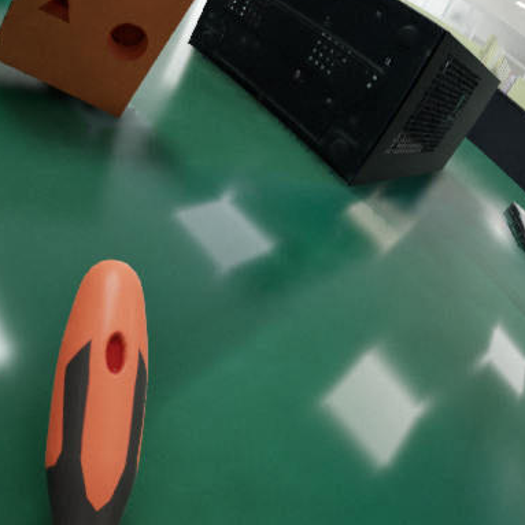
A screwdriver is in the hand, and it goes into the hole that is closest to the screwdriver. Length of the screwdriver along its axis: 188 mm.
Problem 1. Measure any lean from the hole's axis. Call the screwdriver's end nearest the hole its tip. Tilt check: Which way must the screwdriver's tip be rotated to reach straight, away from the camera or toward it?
The tip must be rotated 17° away from the camera.
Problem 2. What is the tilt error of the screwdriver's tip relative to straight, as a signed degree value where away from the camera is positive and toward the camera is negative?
-17°
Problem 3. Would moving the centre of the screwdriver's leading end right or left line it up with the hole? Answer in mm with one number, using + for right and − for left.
2.5
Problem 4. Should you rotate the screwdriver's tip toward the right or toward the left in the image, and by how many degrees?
Toward the left, 4°
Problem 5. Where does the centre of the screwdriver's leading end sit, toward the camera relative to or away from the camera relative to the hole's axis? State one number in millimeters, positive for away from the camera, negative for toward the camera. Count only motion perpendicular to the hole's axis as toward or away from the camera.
-0.2
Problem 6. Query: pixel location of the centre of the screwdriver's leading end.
(114, 262)
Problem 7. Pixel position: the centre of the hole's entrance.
(127, 42)
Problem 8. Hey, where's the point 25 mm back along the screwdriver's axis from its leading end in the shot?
(105, 343)
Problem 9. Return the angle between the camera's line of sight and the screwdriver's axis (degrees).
63
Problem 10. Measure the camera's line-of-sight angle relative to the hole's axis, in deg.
19
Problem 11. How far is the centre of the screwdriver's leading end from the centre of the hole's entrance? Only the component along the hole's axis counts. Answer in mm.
Unclear at this size: probably 179 to 211 mm. A closer look would help.
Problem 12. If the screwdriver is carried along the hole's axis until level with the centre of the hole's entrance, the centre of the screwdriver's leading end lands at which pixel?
(123, 41)
